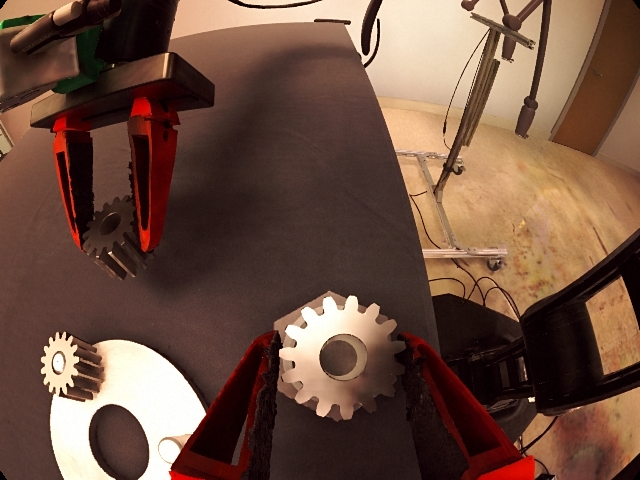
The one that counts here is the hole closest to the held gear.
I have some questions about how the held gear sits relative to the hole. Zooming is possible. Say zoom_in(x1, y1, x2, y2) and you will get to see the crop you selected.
zoom_in(210, 270, 420, 480)
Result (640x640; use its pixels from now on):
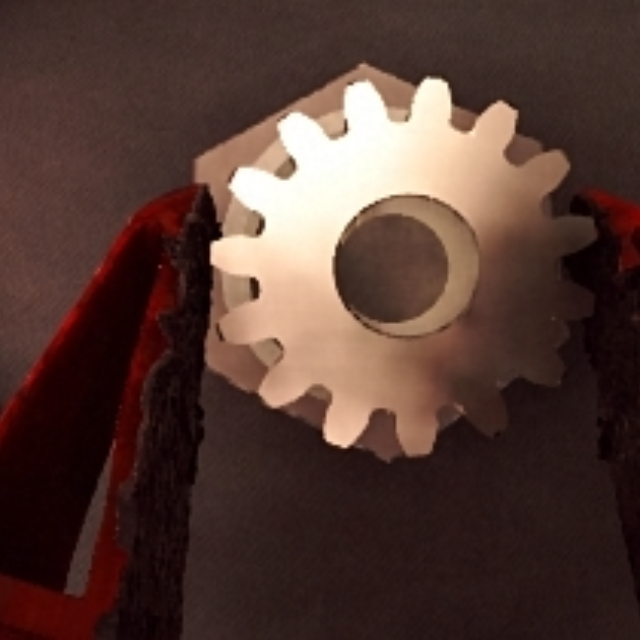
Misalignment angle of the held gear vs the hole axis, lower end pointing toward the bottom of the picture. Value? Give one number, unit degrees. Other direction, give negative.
-10
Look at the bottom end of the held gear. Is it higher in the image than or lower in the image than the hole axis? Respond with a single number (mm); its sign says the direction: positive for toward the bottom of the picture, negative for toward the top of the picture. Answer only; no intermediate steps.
6.4
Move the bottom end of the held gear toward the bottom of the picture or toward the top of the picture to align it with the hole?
Up
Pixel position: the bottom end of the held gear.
(392, 268)
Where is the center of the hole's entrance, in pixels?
(377, 252)
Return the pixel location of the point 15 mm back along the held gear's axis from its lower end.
(401, 267)
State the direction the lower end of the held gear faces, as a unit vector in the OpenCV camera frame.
[0.00, 0.43, 0.90]
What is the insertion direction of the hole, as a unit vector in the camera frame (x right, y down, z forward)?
[-0.02, 0.58, 0.82]
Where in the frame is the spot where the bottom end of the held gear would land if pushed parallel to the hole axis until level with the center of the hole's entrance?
(381, 290)
